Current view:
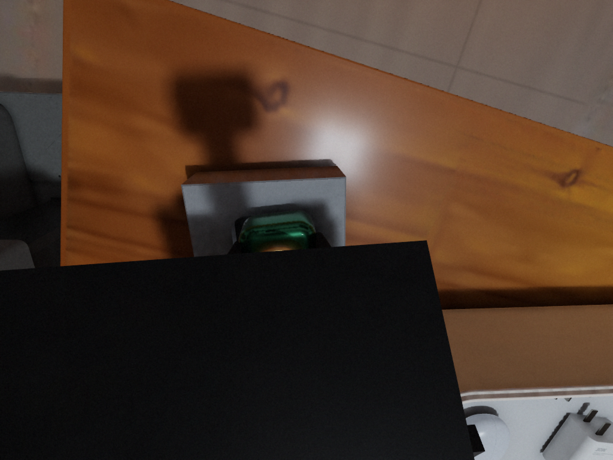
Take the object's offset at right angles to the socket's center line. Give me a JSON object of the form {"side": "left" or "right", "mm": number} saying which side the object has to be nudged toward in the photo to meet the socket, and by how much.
{"side": "left", "mm": 6.6}
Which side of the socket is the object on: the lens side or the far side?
the lens side
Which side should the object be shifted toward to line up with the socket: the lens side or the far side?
the far side
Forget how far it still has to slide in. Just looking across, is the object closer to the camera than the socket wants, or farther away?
closer
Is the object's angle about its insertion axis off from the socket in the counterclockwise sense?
Yes.
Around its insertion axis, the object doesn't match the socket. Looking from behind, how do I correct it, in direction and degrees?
Clockwise by 4°
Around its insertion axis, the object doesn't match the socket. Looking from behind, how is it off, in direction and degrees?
Counter-clockwise by 4°
